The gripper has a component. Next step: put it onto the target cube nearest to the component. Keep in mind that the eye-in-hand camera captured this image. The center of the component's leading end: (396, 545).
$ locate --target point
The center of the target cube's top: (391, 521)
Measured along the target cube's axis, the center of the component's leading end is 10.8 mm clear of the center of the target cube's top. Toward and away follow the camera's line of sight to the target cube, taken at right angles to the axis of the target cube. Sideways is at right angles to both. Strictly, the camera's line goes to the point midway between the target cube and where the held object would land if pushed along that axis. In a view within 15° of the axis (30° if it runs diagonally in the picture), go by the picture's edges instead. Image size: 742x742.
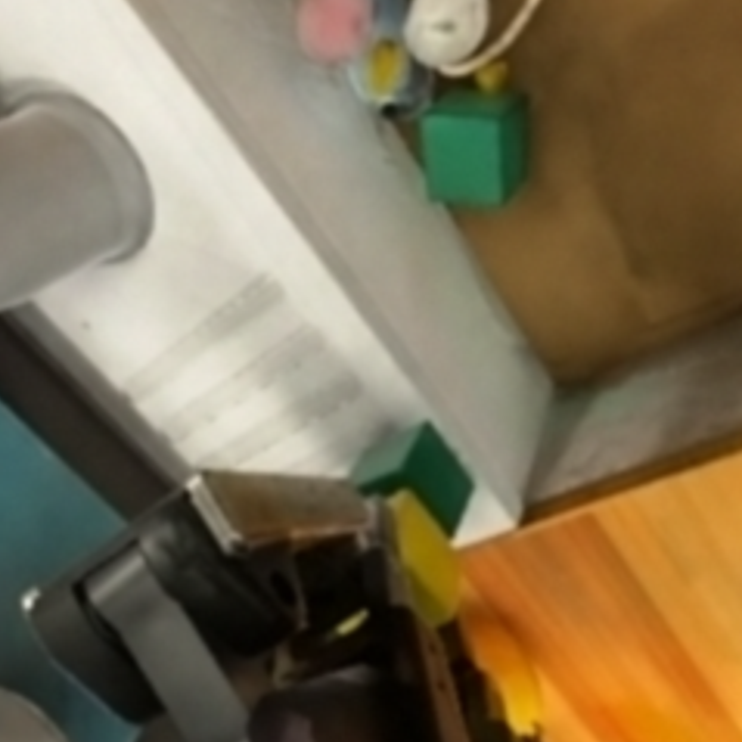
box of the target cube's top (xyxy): [328, 471, 455, 566]
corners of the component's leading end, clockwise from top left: (326, 531), (409, 485), (466, 559), (385, 599)
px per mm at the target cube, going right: 3.3
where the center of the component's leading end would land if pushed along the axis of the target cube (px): (408, 521)
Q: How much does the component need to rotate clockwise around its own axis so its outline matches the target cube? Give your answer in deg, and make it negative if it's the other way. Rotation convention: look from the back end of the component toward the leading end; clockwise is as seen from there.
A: 1
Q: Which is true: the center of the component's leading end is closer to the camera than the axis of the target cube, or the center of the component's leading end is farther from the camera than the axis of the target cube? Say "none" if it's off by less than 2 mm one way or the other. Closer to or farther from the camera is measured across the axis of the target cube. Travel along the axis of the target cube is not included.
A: closer
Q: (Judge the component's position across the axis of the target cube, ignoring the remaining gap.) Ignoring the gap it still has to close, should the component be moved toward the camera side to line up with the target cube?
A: No
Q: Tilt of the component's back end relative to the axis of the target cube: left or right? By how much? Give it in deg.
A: right, 7°
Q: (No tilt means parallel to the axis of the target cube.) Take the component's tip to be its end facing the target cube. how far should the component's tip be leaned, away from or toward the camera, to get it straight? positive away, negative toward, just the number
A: -14°
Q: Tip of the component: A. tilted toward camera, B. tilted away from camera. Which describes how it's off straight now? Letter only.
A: B
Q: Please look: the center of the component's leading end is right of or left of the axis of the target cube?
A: right
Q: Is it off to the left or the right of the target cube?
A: right
